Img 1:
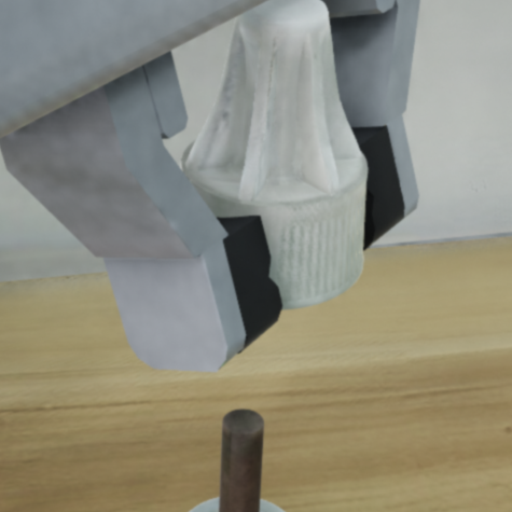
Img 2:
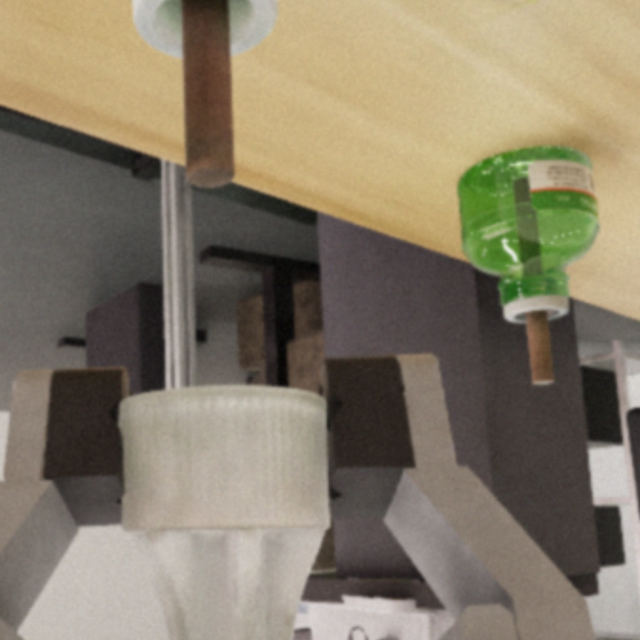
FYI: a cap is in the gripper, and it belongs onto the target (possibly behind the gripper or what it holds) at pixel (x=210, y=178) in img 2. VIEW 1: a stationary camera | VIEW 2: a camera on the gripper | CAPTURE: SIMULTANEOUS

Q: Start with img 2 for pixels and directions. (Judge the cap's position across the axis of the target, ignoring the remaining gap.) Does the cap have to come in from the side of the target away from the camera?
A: Yes

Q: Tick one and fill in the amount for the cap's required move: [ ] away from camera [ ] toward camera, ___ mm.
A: Toward camera, 3 mm

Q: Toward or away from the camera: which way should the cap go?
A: Toward the camera
